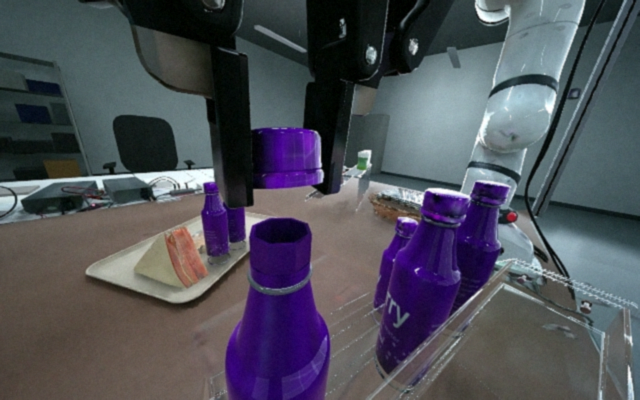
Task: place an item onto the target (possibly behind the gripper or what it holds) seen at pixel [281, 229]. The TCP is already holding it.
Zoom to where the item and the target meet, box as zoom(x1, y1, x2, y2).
zoom(200, 140, 370, 310)
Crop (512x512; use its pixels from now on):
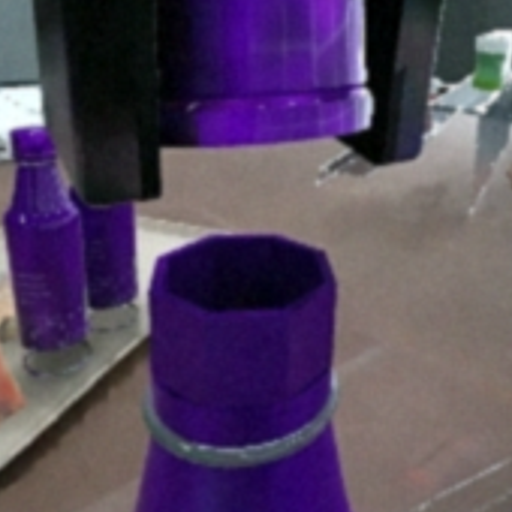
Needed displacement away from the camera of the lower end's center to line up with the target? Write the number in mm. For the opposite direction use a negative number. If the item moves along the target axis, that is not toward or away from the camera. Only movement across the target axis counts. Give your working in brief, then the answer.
Lower end at [252, 129], target at [245, 270]
Gap along the axis ≈ 18.1 mm
Pushed straight on, it lands at [250, 262]
Its miss has a component of 7.6 px further from the camera
Scale that way ≈ 3.53 px/mm
Offset = 7.6 / 3.53 = 2.2 mm
Final answer: -2.2
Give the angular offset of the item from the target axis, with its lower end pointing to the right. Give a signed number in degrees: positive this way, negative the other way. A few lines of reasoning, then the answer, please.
Lower end at [252, 129]
10 mm back along its center line: [245, 45]
If it were straight, that would be at [252, 45]
The difference has a component of 7.7 px to the left
At about 8.67 px/mm, that's 7.7 / 8.67 = 0.9 mm
Its top leans asin(0.9 / 10) = 5° that way, so its lower end points to the right
Final answer: 5
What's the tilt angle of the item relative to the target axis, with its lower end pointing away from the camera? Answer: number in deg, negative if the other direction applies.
-7
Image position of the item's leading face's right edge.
[369, 121]
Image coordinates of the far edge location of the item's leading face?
[252, 118]
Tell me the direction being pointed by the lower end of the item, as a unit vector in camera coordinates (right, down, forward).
[0.04, 0.98, 0.21]
